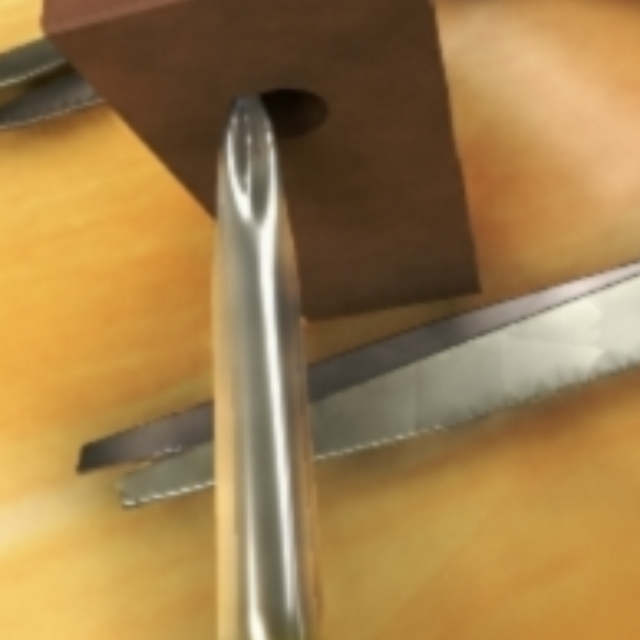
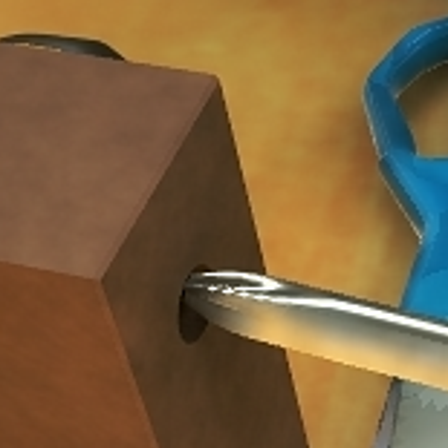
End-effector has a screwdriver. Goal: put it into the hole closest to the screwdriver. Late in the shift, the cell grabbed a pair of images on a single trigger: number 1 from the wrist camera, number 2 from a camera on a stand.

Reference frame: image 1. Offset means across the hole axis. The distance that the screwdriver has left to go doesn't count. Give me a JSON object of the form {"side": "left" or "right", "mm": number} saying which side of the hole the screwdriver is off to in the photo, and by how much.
{"side": "left", "mm": 2.9}
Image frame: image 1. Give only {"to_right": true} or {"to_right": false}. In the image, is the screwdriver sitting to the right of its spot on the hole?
{"to_right": false}
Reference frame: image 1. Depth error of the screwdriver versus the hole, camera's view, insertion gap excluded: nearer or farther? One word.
nearer
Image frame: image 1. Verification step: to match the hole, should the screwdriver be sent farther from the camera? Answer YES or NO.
YES
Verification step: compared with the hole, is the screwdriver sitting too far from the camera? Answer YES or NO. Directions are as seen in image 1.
NO
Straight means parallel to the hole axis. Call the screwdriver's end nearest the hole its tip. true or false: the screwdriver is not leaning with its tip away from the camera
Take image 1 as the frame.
true
